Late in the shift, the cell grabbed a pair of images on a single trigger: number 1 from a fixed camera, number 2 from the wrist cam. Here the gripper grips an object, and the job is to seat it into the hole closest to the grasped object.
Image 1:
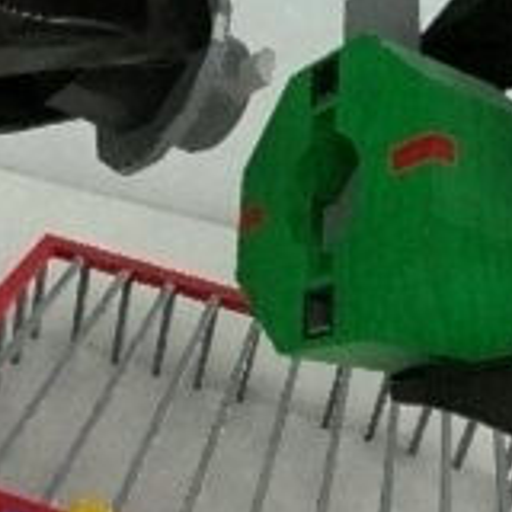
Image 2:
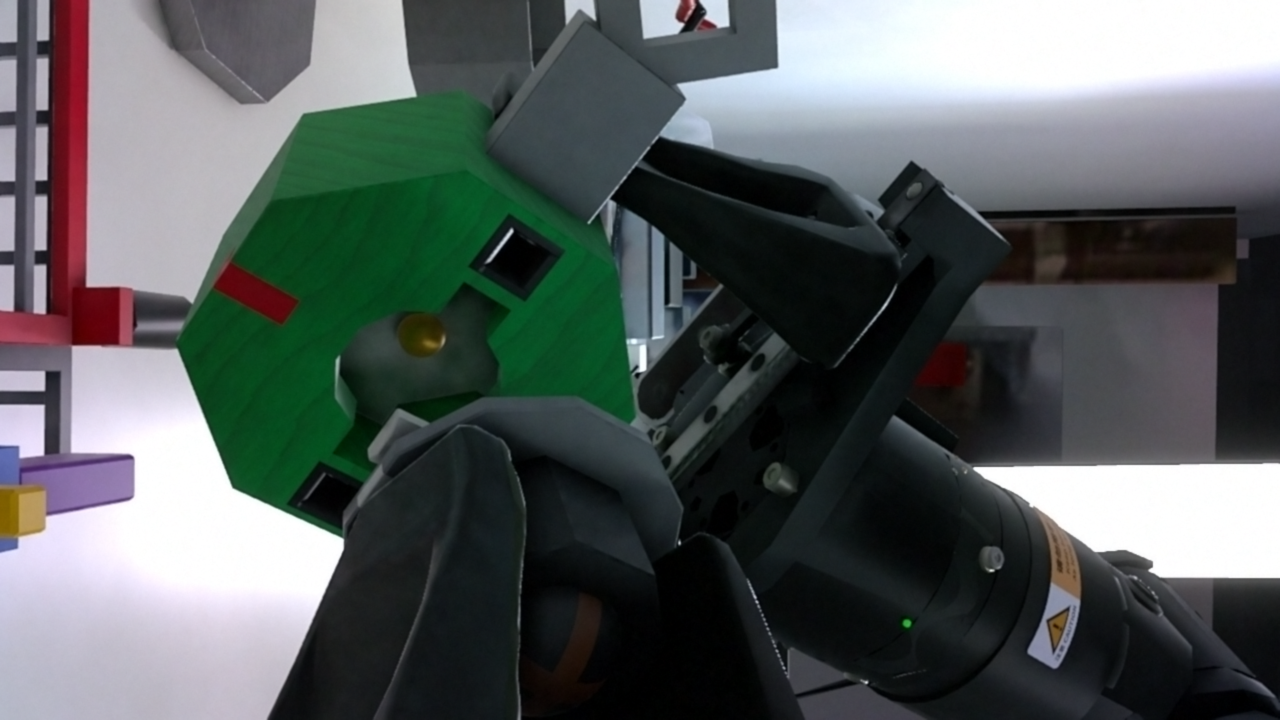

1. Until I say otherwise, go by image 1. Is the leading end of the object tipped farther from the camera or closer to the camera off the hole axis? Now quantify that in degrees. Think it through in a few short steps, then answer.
If it were straight, the object would be seen about 63° from end-on
It's seen about 63° from end-on
Its rear end leans 63 - 63 = 0°
Final answer: 0°
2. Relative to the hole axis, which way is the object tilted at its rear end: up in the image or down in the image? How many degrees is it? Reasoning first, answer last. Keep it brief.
Leading end at (221, 100)
10 mm back along its center line: (178, 79)
If it were straight, that would be at (176, 85)
The difference has a component of 6.5 px up in the image
At about 5.34 px/mm, that's 6.5 / 5.34 = 1.2 mm
Its rear end leans asin(1.2 / 10) = 7° that way, so its leading end points down in the image
Final answer: 7° up
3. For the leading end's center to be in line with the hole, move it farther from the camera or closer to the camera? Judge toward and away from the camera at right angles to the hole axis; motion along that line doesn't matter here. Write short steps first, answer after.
Image 1: leading end at (221, 100), hole at (322, 189)
Image 2: leading end at (497, 478), hole at (420, 382)
Let g be the gap along the axis, d the offset away from image 1's camera, and s the offset downward in image 1
s ≈ -11.1 mm
In image 1 it looks 23.3 mm out along the axis: 0.82 g + 0.57 d + 0.02 s = 23.3
In image 2 it looks 12.2 mm out along the axis: 0.53 g - 0.71 d + 0.46 s = 12.2
Solving: g = 30.0 mm, d = -1.9 mm
Final answer: Farther
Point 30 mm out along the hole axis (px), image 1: (200, 154)
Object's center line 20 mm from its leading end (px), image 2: (524, 575)
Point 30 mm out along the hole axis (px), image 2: (415, 503)
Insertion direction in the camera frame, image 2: [-0.15, -0.51, 0.85]
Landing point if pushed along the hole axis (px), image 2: (490, 361)
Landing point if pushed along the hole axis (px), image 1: (342, 140)
